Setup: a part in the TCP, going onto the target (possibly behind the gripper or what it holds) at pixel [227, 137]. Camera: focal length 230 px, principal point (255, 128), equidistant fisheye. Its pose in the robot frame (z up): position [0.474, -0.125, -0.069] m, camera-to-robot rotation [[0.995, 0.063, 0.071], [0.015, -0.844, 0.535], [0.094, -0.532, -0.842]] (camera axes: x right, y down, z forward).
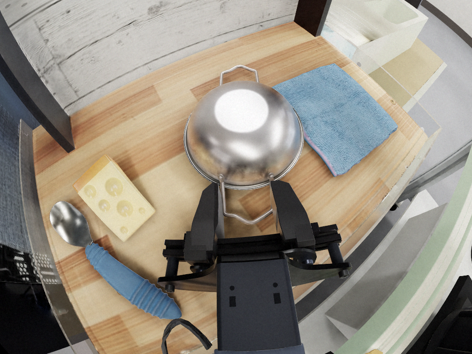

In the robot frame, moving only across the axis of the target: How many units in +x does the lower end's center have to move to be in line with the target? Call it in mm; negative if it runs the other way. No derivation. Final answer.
-15

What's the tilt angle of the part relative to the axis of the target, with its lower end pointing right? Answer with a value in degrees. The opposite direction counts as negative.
+5

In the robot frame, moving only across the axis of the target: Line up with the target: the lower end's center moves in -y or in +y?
+y

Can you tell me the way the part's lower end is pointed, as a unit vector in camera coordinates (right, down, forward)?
[0.00, 0.54, 0.84]

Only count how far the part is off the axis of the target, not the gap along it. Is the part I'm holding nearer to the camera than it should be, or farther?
It's nearer than it should be.

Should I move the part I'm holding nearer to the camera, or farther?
I should move it farther.

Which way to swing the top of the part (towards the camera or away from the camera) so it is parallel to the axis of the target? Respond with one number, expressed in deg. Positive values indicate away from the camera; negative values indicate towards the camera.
0

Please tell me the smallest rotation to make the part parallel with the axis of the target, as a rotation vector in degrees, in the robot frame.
[0, 5, 0]

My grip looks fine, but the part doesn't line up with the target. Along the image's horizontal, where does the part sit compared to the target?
To the right of it.

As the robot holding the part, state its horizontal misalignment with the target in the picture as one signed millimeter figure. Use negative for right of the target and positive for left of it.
-15 mm

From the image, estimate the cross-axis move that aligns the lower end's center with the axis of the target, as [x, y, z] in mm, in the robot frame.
[-15.0, 2.2, 0.0]

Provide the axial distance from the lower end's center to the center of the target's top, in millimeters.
15 mm

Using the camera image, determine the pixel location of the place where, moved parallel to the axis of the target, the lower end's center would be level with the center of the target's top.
(245, 140)

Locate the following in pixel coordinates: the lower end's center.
(246, 131)

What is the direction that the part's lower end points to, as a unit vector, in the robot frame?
[0.09, 0.00, -1.00]
